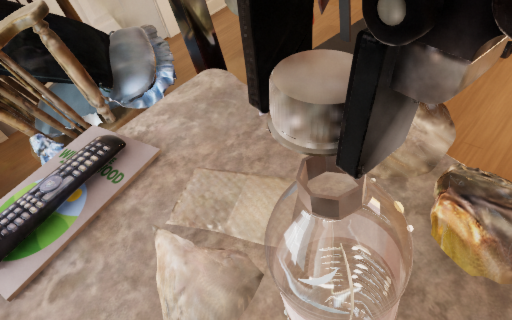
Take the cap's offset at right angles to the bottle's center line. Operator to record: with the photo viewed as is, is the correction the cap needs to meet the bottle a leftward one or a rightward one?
Rightward

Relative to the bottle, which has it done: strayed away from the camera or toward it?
toward

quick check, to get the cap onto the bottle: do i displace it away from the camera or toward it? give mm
away from the camera, 1 mm

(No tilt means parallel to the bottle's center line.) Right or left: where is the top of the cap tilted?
right

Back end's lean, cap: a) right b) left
a

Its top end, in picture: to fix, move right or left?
left

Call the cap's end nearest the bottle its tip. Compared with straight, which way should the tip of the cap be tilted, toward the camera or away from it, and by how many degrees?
Away from the camera, 2°
